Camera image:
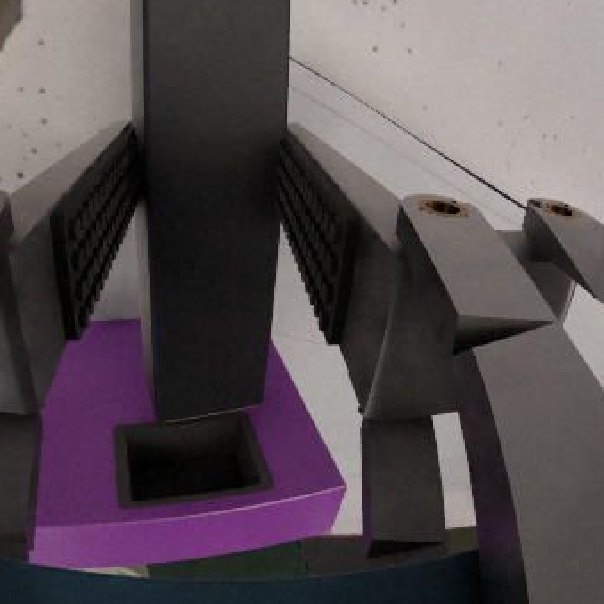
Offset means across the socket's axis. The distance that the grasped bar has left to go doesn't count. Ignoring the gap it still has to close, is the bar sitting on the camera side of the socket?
No

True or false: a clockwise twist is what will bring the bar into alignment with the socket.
True

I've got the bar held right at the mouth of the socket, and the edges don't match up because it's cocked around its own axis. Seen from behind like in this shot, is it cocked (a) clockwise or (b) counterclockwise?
b

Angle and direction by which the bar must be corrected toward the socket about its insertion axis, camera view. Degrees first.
5° clockwise

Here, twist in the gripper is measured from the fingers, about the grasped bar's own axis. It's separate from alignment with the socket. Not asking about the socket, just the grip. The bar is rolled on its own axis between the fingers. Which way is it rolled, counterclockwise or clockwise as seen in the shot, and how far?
Counterclockwise, 16°

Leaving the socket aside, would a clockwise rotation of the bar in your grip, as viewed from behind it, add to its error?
No

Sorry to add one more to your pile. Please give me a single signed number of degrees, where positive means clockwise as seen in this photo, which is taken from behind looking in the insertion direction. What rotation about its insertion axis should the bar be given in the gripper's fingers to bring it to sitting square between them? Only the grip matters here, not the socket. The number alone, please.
16

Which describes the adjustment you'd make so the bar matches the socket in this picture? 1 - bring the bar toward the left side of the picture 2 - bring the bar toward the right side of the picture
1

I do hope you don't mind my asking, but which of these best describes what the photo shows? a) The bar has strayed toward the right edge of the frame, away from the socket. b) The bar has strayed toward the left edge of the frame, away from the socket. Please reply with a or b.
a

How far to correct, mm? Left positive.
4.2 mm
